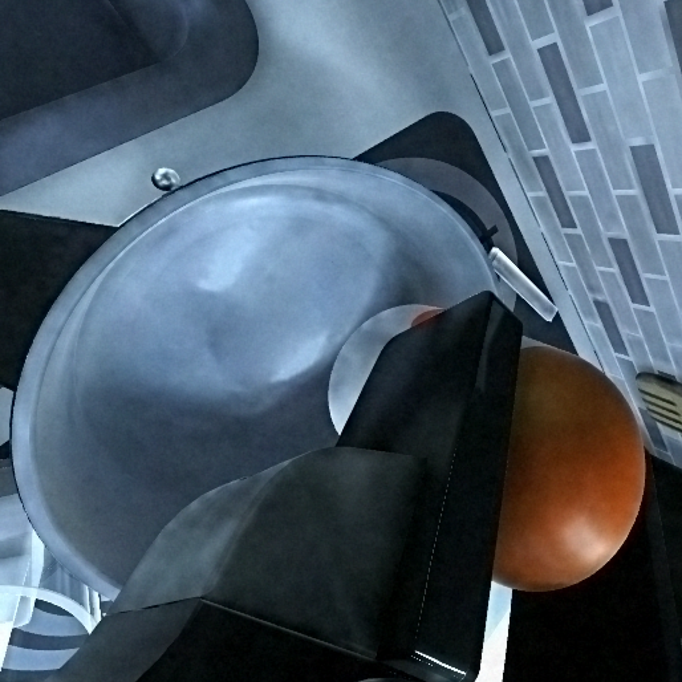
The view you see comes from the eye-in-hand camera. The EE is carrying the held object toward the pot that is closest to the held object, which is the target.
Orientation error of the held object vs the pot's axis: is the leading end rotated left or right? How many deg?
Right, 6 degrees
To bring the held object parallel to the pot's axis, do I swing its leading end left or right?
Left
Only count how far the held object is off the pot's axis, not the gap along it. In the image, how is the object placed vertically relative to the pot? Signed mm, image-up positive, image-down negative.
+11 mm
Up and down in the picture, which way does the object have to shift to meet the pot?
Down
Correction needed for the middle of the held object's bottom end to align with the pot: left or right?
Left
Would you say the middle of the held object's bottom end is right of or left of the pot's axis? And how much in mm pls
Right, 3 mm
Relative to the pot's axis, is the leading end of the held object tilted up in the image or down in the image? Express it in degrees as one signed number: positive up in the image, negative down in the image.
-6
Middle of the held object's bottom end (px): [407, 381]
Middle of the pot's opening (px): [337, 382]
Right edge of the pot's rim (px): [502, 341]
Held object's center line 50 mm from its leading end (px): [551, 466]
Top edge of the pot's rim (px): [328, 168]
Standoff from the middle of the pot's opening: 36 mm
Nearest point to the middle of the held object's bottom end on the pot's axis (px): [395, 433]
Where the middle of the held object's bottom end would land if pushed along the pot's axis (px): [347, 341]
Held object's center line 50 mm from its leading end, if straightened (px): [580, 492]
